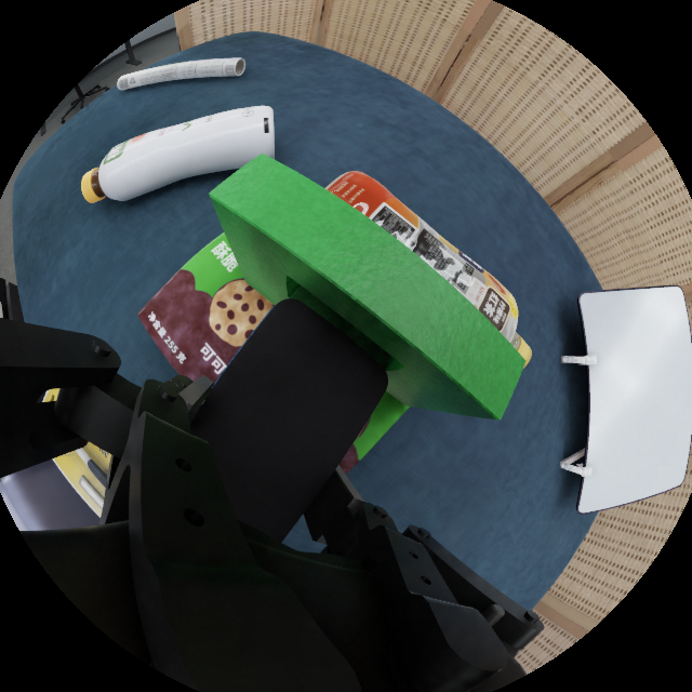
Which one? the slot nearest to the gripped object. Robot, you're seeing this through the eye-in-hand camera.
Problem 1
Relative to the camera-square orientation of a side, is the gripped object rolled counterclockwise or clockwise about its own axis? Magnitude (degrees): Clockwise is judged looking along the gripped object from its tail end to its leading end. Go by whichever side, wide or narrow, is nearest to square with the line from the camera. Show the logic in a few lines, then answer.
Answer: Across its leading end, its midline runs from (293, 300) to (375, 366)
Square to the camera, that would run from (292, 304) to (381, 366)
So it's rolled about 15° clockwise
=> clockwise, 15 degrees
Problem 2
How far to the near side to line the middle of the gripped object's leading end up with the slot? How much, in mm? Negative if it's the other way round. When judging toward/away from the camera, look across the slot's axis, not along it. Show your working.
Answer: Leading end at (336, 335), slot at (340, 328)
Gap along the axis ≈ 2.4 mm
Pushed straight in, it lands at (340, 330)
Its miss has a component of 2.3 px to the far side
Scale that way ≈ 0.67 px/mm
Offset = 2.3 / 0.67 = 3.4 mm
=> 3.4
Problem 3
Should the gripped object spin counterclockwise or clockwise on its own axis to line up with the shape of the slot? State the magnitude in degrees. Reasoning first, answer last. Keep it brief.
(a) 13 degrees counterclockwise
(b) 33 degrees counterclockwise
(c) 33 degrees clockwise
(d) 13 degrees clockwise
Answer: Across its leading end, its midline runs from (293, 300) to (375, 366)
Matched to the slot, that would run from (292, 303) to (380, 366)
So it's rolled about 13° clockwise
=> a
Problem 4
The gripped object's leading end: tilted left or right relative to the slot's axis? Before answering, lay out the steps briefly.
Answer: Leading end at (336, 335)
50 mm back along its center line: (264, 439)
If it were straight, that would be at (260, 436)
The difference has a component of 5.5 px right
At about 2.61 px/mm, that's 5.5 / 2.61 = 2.1 mm
Its tail end leans asin(2.1 / 50) = 2° that way, so its leading end points left
=> left
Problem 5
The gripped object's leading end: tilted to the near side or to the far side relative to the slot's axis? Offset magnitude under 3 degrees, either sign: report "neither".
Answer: neither
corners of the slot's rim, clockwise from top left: (285, 273), (407, 368), (384, 371), (287, 296)
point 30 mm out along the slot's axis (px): (293, 390)
